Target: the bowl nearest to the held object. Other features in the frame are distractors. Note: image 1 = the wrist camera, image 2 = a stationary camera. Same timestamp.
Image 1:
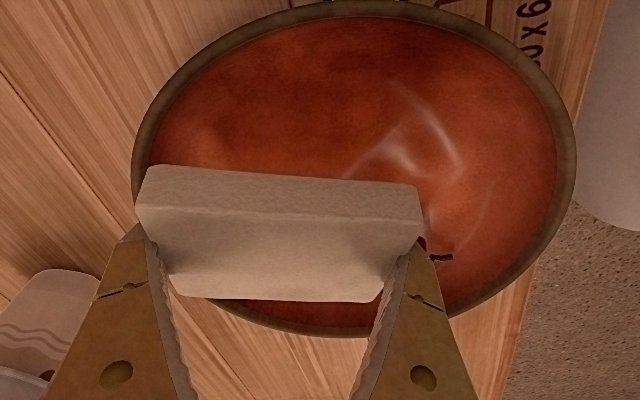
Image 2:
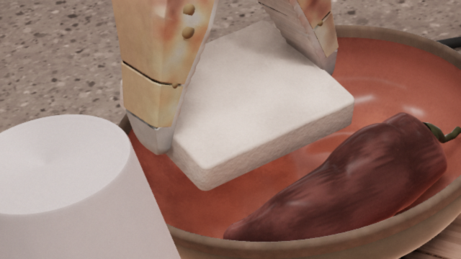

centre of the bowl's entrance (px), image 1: (347, 231)
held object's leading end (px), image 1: (284, 228)
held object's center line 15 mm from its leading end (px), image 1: (283, 260)
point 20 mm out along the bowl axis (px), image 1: (348, 262)
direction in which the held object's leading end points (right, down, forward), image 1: [-0.02, -0.82, 0.58]
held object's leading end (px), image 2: (235, 115)
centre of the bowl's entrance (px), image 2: (299, 124)
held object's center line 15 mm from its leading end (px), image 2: (237, 93)
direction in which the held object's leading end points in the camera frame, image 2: [-0.06, 0.73, 0.68]
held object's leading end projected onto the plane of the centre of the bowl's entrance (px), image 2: (240, 140)
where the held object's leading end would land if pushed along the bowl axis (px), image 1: (288, 205)

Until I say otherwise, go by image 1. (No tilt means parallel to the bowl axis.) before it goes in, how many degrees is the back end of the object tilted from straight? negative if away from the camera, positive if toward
-16°

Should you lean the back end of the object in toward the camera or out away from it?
toward

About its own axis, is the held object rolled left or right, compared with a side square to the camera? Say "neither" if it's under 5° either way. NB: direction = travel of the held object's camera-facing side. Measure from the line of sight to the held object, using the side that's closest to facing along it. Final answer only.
neither

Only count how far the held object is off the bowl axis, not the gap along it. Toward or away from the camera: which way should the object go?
Away from the camera

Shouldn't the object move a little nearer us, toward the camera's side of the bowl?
No

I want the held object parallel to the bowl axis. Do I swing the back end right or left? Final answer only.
left

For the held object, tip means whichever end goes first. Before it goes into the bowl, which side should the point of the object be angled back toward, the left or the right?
It should be angled back toward the right.
